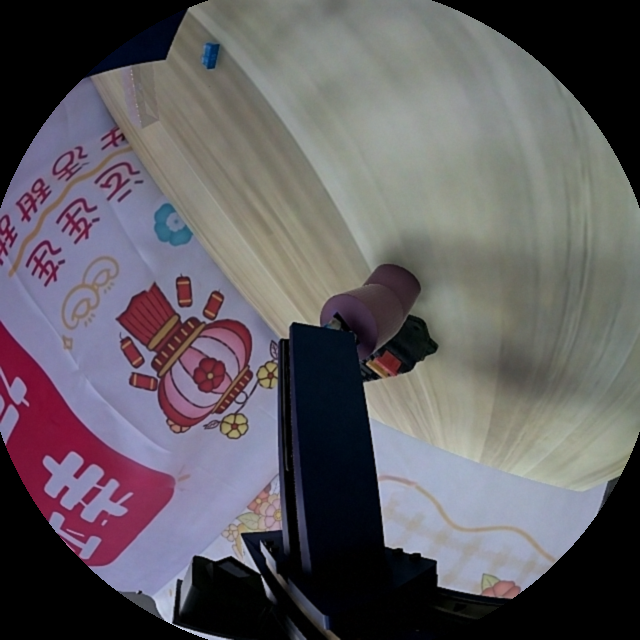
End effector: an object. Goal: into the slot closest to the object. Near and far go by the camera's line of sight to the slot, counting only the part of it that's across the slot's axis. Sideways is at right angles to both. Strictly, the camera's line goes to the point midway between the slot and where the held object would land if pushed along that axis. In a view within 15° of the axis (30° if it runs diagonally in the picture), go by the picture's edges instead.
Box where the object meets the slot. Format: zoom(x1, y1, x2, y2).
zoom(280, 270, 380, 370)
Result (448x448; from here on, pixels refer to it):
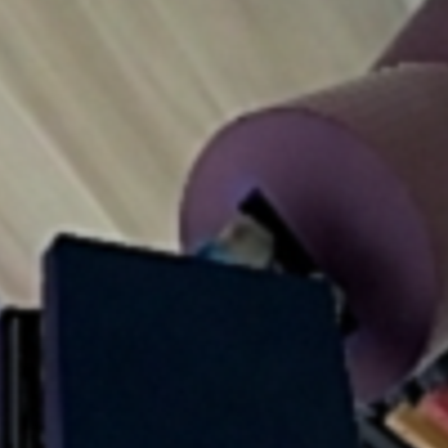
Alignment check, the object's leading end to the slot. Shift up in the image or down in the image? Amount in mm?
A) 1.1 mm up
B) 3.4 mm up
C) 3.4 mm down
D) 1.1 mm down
D
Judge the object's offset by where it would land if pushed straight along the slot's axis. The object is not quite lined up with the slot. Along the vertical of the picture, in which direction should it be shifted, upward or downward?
Downward
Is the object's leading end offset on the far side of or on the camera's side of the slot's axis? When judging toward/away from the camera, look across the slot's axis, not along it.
Camera's side
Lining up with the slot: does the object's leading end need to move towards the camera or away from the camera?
Away
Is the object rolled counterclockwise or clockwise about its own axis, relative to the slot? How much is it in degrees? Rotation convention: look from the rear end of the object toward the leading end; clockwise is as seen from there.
0.3 degrees counterclockwise
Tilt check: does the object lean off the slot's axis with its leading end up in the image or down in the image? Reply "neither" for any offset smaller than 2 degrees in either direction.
Up
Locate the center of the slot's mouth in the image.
(297, 264)
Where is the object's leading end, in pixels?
(294, 254)
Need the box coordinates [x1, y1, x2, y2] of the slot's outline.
[236, 185, 361, 344]
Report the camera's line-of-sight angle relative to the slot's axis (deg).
40.2
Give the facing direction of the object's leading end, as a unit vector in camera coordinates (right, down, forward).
[0.46, -0.61, 0.65]
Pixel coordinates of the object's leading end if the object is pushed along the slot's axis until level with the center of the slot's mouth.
(307, 247)
